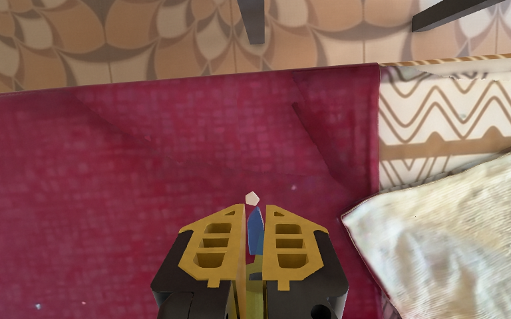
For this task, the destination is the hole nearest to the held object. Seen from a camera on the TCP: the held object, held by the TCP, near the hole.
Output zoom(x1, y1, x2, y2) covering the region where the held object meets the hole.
zoom(180, 189, 310, 319)
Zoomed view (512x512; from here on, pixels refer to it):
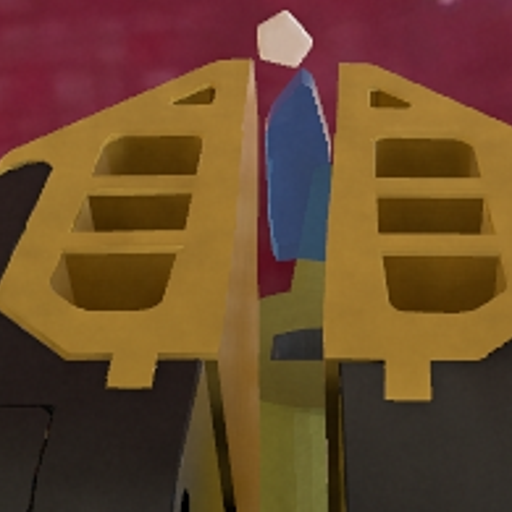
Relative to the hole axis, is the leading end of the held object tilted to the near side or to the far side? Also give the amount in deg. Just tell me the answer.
far side, 23 degrees
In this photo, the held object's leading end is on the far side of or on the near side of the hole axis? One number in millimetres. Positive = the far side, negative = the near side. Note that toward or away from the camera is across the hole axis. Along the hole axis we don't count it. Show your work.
Leading end at (303, 254), hole at (322, 343)
Gap along the axis ≈ 17.2 mm
Pushed straight in, it lands at (306, 370)
Its miss has a component of 26.1 px to the near side
Scale that way ≈ 3.69 px/mm
Offset = 26.1 / 3.69 = 7.1 mm
=> -7.1
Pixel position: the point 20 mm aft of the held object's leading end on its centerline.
(299, 146)
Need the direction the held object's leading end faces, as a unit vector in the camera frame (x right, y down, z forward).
[0.03, 0.83, 0.55]
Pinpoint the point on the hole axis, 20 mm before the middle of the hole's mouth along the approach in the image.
(319, 212)
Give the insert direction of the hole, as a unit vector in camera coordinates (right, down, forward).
[0.02, 0.98, 0.18]
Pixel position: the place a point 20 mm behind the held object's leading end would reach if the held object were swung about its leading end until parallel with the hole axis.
(300, 113)
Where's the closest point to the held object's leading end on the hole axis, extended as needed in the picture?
(320, 231)
